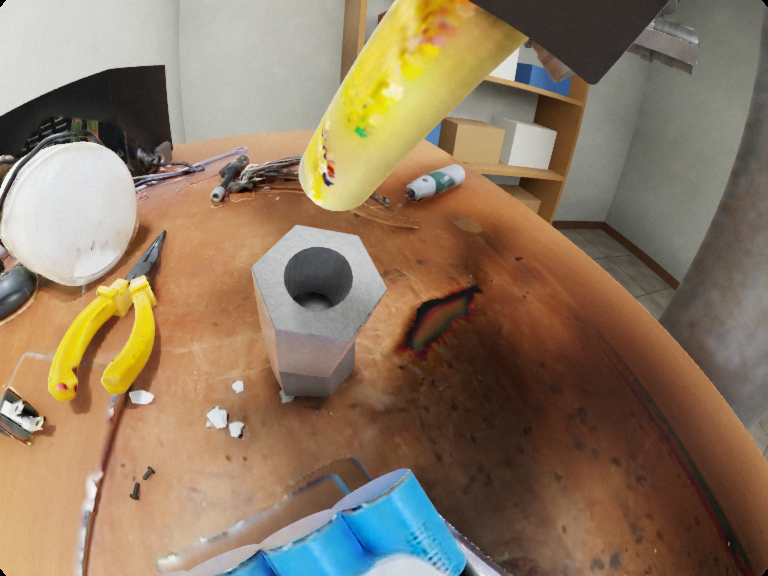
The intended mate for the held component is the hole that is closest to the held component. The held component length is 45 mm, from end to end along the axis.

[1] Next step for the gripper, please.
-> Swing the held component's back end 13.6 degrees left and 7.9 degrees away from the camera, pivoting on its leading end. Then slide it straight in.
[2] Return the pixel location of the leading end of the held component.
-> (336,179)
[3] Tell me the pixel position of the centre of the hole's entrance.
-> (320,277)
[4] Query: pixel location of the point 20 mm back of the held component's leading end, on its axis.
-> (394,100)
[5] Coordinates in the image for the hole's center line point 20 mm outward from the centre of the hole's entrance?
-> (331,230)
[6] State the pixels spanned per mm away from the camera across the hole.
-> 3.4
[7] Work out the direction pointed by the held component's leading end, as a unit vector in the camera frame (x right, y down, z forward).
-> [-0.48, 0.27, 0.83]
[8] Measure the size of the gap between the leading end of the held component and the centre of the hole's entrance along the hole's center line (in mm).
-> 33.3
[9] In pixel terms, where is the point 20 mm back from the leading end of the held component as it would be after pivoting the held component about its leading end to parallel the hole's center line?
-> (363,78)
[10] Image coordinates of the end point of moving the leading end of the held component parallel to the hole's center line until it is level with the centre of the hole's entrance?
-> (315,273)
